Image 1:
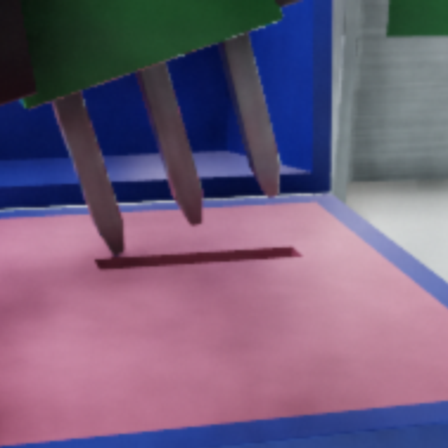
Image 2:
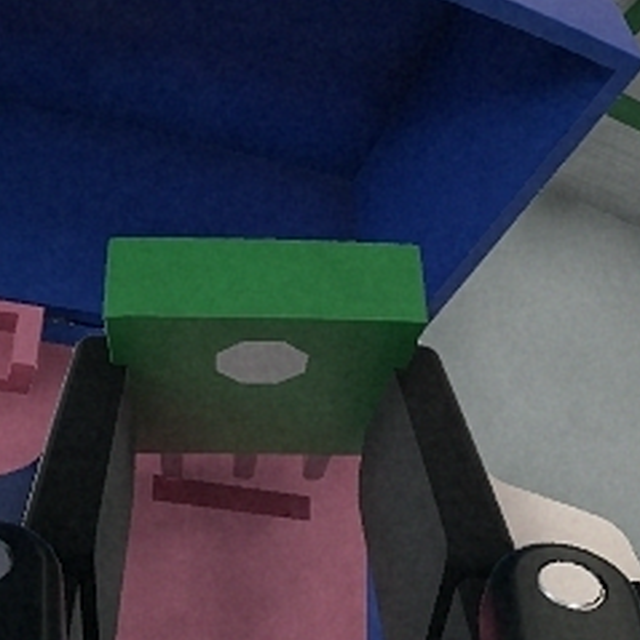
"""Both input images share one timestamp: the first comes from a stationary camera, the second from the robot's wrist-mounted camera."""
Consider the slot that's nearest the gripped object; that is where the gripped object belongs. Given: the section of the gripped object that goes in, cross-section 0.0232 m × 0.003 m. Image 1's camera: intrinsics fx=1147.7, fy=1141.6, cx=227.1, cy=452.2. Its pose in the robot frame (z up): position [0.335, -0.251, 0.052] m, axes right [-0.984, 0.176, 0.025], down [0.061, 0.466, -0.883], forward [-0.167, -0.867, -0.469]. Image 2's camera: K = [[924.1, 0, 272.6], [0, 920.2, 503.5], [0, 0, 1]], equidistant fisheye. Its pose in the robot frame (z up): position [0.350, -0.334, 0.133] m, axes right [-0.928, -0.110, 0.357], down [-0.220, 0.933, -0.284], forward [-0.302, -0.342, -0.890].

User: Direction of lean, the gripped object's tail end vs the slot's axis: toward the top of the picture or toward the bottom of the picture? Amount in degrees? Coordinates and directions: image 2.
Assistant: 1° up
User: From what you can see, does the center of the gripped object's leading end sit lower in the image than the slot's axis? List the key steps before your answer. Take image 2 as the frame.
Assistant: Leading end at (242, 477), slot at (233, 498)
Gap along the axis ≈ 3.5 mm
Pushed straight in, it lands at (234, 484)
Its miss has a component of 14.0 px toward the top of the picture
Scale that way ≈ 6.32 px/mm
Offset = 14.0 / 6.32 = 2.2 mm
Answer: no
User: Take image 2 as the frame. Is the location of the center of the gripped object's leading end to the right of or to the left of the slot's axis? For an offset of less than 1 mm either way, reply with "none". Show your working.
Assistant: Leading end at (242, 477), slot at (233, 498)
Gap along the axis ≈ 3.5 mm
Pushed straight in, it lands at (234, 484)
Its miss has a component of 1.0 px to the right
Scale that way ≈ 6.39 px/mm
Offset = 1.0 / 6.39 = 0.2 mm
Answer: none
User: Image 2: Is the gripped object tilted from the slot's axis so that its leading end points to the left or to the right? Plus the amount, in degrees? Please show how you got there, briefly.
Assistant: Leading end at (242, 477)
50 mm back along its center line: (263, 298)
If it were straight, that would be at (406, 323)
The difference has a component of 136.3 px to the left
At about 9.44 px/mm, that's 136.3 / 9.44 = 14.4 mm
Its tail end leans asin(14.4 / 50) = 17° that way, so its leading end points to the right
Answer: 17° right
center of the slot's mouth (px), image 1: (199, 257)
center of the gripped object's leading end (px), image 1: (196, 224)
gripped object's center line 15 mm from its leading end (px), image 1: (160, 102)
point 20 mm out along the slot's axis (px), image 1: (202, 85)
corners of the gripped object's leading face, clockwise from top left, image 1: (110, 253), (276, 191), (281, 195), (113, 258)
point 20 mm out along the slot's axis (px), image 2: (282, 453)
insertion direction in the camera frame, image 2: [-0.36, 0.28, 0.89]
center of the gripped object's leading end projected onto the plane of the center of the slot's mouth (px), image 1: (196, 252)
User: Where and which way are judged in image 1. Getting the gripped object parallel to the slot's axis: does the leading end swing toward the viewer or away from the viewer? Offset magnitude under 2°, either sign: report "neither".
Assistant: toward
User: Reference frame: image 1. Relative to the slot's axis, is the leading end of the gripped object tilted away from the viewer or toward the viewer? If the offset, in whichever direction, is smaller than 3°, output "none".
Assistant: away
